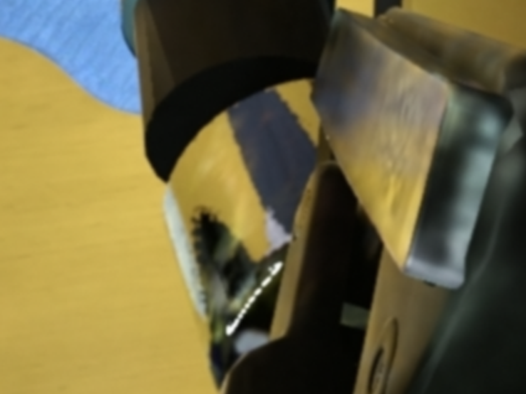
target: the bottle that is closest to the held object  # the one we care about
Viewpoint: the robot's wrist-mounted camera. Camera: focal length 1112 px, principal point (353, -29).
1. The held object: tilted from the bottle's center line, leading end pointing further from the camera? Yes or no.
yes

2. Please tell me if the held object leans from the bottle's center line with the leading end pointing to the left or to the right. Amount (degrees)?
left, 9 deg

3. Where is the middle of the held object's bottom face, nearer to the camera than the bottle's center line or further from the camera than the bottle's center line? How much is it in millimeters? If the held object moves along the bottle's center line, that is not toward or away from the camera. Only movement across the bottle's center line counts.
0 mm

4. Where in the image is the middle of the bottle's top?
(253, 135)

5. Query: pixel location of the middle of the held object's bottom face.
(293, 188)

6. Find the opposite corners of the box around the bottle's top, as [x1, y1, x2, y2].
[143, 55, 358, 206]

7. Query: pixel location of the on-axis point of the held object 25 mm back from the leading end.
(352, 311)

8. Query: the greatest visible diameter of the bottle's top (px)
217 px

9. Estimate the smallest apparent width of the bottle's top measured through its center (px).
146 px

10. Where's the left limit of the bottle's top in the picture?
(144, 158)

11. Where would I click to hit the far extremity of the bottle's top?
(268, 203)

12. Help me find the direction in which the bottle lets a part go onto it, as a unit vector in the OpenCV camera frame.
[-0.21, -0.62, 0.76]

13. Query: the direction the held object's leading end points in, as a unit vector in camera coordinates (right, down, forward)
[-0.35, -0.47, 0.81]

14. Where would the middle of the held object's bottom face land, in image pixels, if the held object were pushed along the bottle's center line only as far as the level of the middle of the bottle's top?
(280, 127)
